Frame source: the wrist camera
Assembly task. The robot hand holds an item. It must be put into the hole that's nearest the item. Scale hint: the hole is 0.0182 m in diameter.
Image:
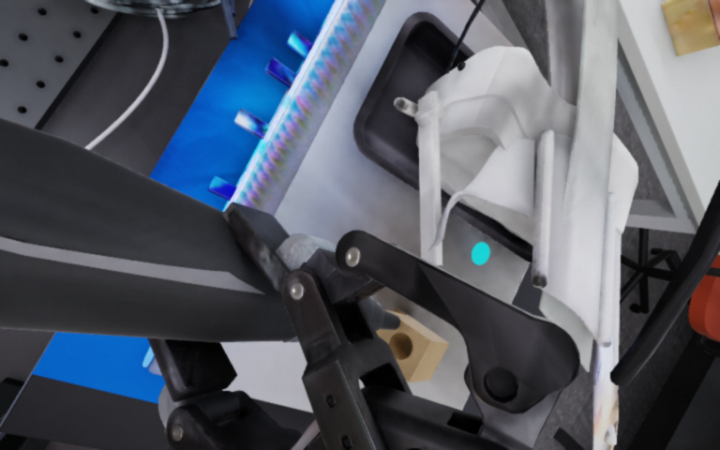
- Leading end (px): (393, 322)
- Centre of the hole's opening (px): (400, 346)

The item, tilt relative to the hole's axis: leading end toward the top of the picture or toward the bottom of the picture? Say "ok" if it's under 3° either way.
ok
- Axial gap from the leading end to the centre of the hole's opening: 15.7 mm

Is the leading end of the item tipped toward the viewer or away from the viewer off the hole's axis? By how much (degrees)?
4° toward
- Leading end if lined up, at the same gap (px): (390, 345)
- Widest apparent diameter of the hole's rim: 27 px
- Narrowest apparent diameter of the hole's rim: 24 px
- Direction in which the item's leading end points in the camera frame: [0.56, 0.34, 0.76]
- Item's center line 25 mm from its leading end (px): (374, 317)
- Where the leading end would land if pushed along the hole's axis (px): (402, 324)

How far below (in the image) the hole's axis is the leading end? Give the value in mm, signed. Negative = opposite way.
-14.9
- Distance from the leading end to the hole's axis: 14.9 mm
